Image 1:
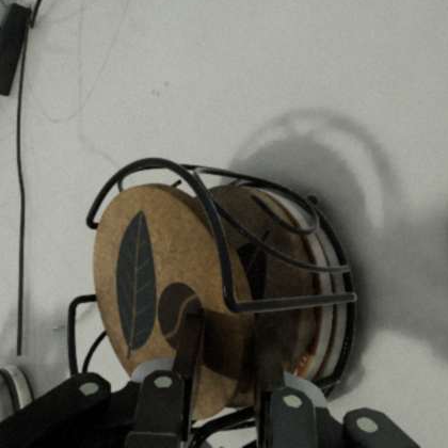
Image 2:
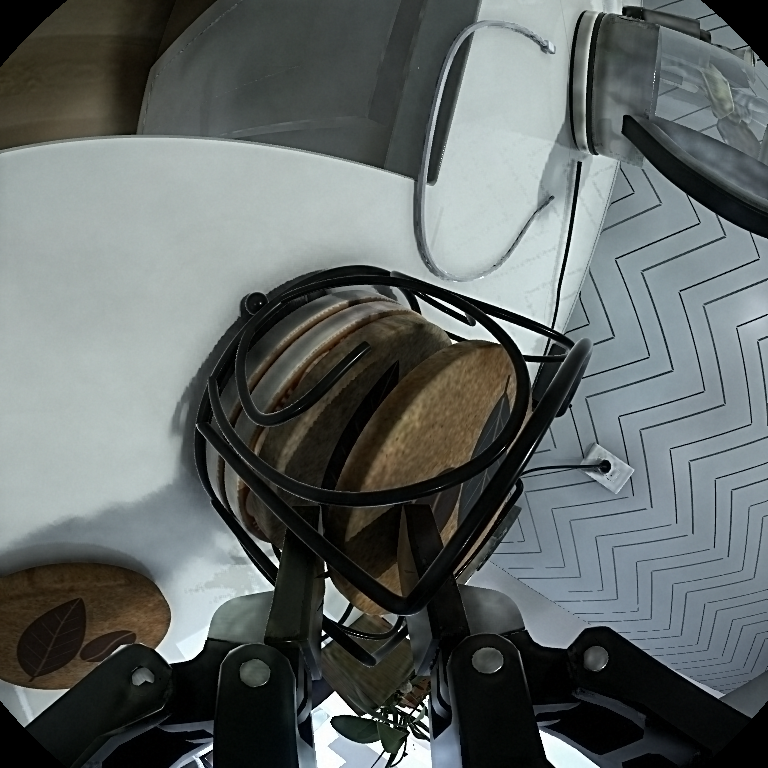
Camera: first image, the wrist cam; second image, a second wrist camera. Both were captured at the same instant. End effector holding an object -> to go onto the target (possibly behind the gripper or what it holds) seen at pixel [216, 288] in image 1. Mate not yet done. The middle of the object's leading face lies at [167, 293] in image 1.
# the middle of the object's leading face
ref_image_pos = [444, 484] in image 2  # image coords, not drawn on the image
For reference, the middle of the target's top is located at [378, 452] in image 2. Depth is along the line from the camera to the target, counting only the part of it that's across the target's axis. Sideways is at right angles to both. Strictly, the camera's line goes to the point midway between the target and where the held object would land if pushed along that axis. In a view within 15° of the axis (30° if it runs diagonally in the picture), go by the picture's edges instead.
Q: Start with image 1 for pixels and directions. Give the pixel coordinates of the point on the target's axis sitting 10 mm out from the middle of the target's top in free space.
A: [201, 288]
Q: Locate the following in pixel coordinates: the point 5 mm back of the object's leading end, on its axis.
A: [159, 296]
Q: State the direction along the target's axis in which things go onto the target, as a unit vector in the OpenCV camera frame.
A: [0.75, 0.20, 0.63]
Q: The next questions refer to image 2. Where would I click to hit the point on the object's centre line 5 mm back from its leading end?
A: [456, 490]
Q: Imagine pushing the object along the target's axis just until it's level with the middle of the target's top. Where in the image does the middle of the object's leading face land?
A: [386, 443]
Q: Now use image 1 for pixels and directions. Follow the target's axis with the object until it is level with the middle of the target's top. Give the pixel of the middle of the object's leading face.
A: [211, 291]
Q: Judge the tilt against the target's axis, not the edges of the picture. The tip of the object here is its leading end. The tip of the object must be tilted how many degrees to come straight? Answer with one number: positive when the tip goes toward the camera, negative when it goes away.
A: +2°
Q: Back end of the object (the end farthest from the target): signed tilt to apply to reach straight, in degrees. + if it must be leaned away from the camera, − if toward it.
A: 2°
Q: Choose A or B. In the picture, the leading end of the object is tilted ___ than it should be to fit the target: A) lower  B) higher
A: B
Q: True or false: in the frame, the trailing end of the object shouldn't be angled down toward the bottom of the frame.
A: True
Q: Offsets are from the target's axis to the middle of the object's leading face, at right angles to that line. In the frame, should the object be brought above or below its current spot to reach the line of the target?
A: Above
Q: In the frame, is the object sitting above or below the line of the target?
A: Below
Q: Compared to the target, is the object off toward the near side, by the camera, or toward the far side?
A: Toward the far side, 4.2 mm.
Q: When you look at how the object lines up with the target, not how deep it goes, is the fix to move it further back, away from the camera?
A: No
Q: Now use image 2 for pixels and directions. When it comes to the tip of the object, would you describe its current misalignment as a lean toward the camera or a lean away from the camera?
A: Away
